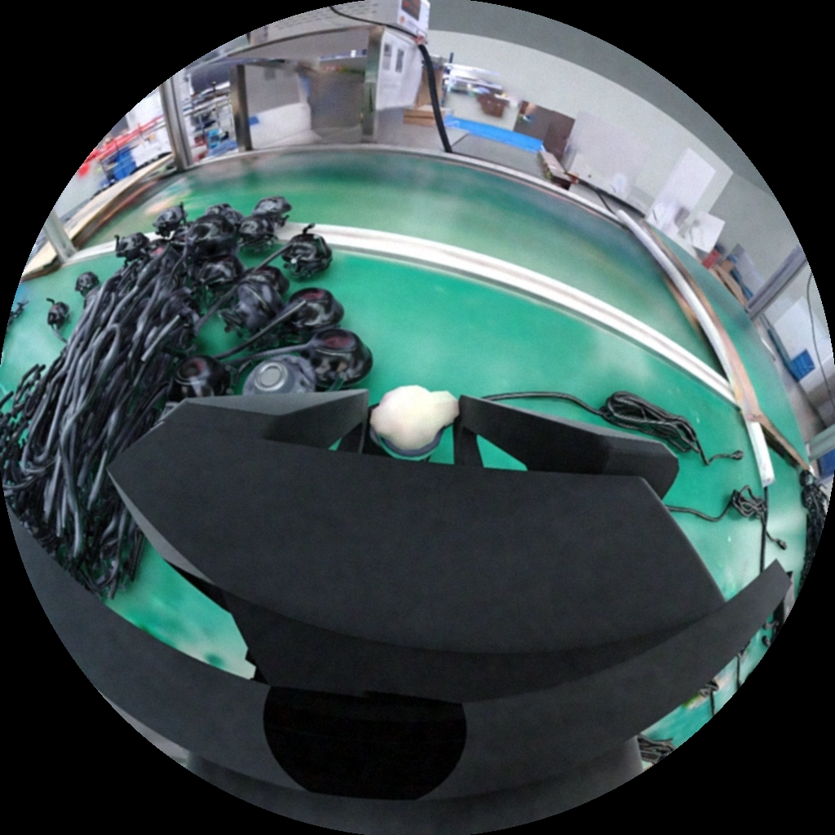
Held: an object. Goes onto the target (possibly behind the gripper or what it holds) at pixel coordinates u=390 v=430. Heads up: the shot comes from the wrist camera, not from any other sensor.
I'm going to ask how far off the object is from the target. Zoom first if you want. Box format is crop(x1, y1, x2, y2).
crop(350, 380, 470, 500)
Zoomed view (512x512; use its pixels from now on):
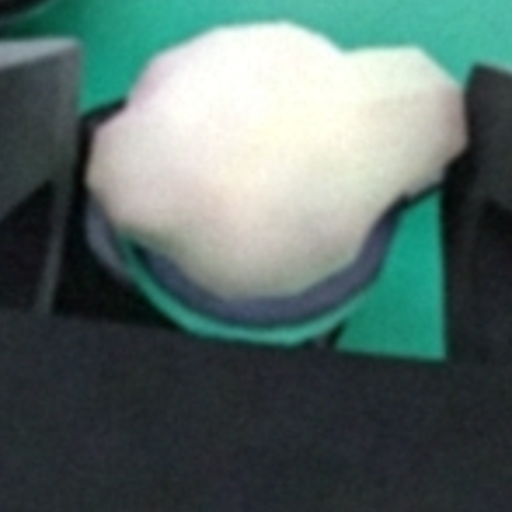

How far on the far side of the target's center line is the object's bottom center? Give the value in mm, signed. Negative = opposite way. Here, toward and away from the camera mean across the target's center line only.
-4.0

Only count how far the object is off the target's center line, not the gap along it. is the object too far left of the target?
no
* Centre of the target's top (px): [175, 216]
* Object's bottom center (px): [255, 212]
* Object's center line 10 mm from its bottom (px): [266, 166]
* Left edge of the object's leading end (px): [117, 190]
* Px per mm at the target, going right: 9.9
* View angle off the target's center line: 23°
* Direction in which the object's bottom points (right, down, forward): [-0.11, 0.41, 0.90]
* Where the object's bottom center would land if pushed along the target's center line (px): [243, 264]
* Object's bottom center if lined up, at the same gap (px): [180, 159]
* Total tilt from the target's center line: 1°
